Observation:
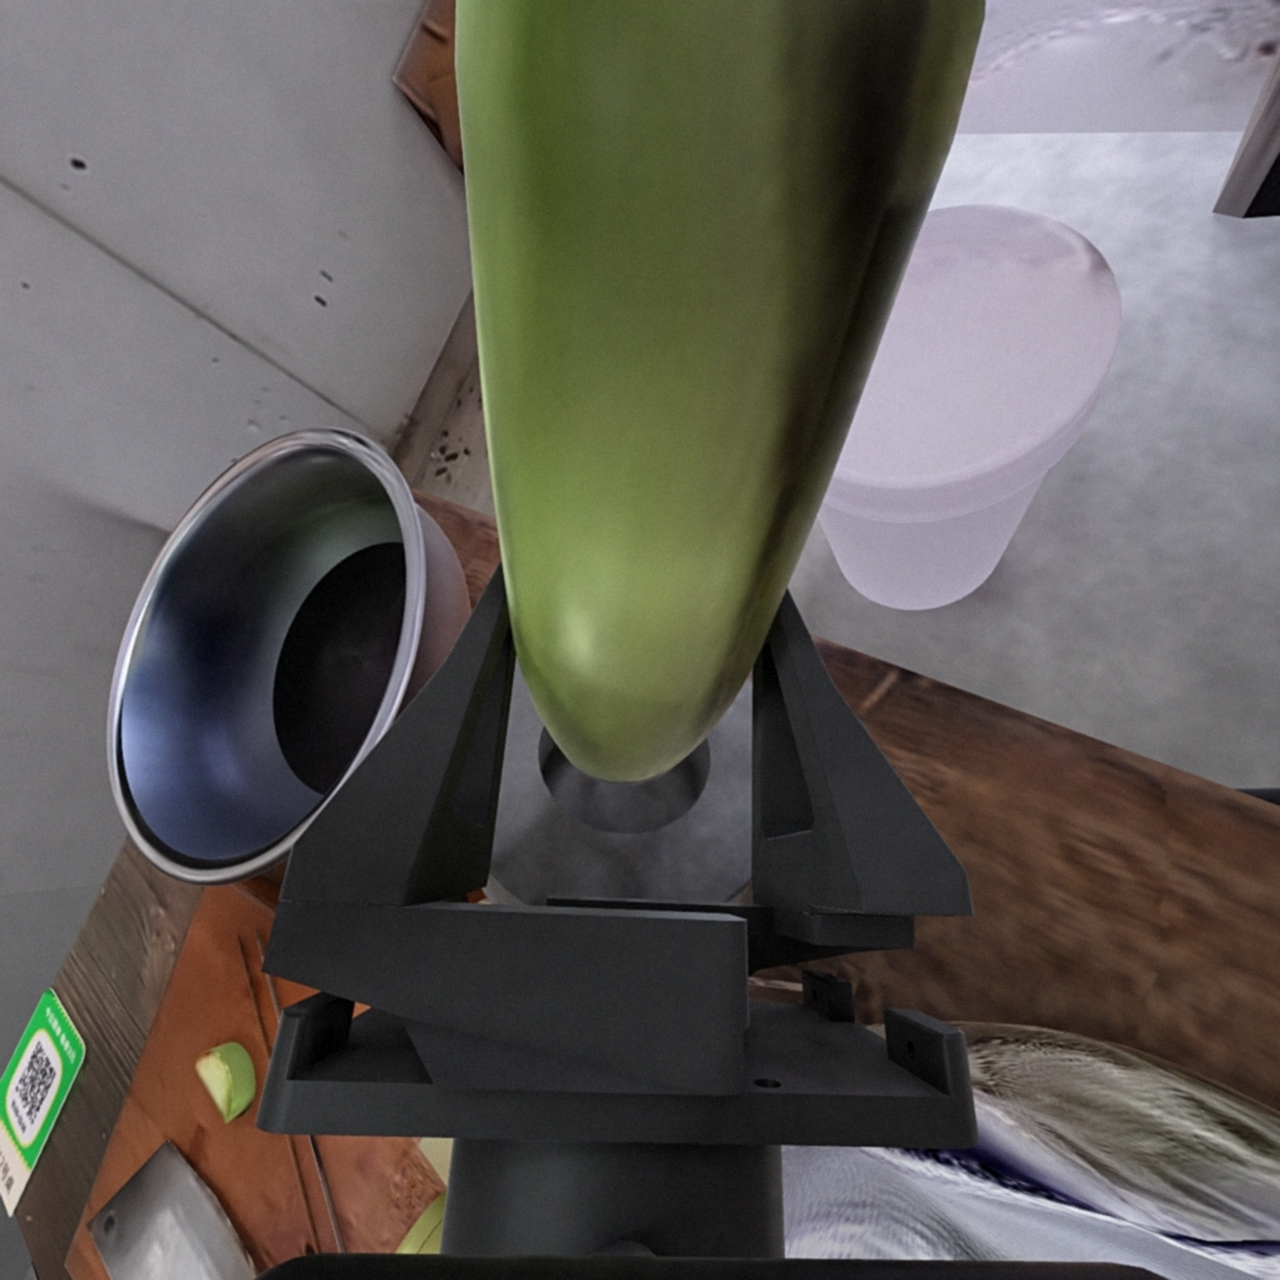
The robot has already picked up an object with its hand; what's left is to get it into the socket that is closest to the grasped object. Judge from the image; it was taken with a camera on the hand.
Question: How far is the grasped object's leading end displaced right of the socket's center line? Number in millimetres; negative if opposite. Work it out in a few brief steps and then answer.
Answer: Leading end at (622, 725), socket at (625, 749)
Gap along the axis ≈ 9.5 mm
Pushed straight in, it lands at (620, 739)
Its miss has a component of 6.4 px left
Scale that way ≈ 2.92 px/mm
Offset = 6.4 / 2.92 = 2.2 mm
Final answer: -2.2

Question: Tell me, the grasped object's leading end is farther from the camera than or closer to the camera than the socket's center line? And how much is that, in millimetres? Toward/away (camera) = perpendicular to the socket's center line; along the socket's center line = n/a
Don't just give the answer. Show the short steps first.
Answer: Leading end at (622, 725), socket at (625, 749)
Gap along the axis ≈ 9.5 mm
Pushed straight in, it lands at (620, 739)
Its miss has a component of 8.5 px farther from the camera
Scale that way ≈ 2.56 px/mm
Offset = 8.5 / 2.56 = 3.3 mm
Final answer: Farther, 3.3 mm

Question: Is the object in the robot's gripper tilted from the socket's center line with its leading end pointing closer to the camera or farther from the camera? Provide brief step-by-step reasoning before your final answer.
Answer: If it were straight, the object would be seen about 32° from end-on
It's seen about 31° from end-on
Its tail end leans 32 - 31 = 1° closer to the camera, so its leading end points farther from the camera
Final answer: Farther

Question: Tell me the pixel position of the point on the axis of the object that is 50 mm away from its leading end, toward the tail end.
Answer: (635, 629)

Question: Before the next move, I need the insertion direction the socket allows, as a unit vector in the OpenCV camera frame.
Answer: [-0.10, 0.64, 0.76]

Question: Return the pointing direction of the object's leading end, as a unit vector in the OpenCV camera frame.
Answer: [-0.09, 0.62, 0.78]

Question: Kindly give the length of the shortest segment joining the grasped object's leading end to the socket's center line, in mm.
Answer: 4.0 mm
